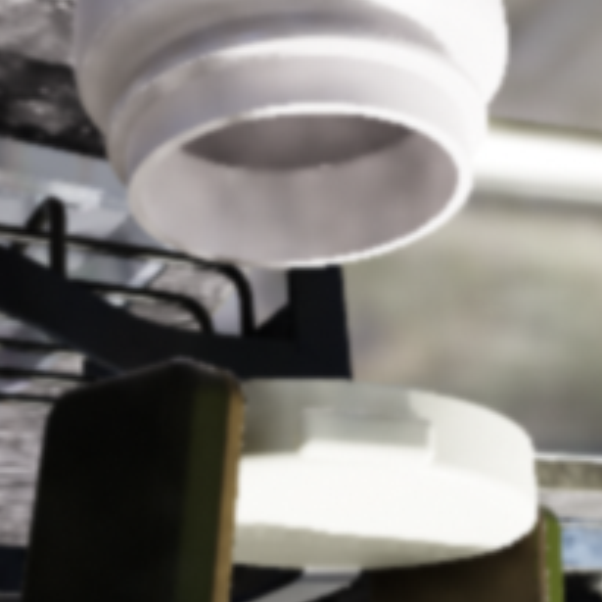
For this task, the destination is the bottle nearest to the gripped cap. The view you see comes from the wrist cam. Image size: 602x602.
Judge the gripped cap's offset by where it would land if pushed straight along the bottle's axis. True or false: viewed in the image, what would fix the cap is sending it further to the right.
True
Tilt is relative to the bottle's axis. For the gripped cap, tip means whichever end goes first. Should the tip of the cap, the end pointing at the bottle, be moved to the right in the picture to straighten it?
No
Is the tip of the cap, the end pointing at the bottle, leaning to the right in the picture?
Yes
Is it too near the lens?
No
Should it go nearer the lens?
Yes
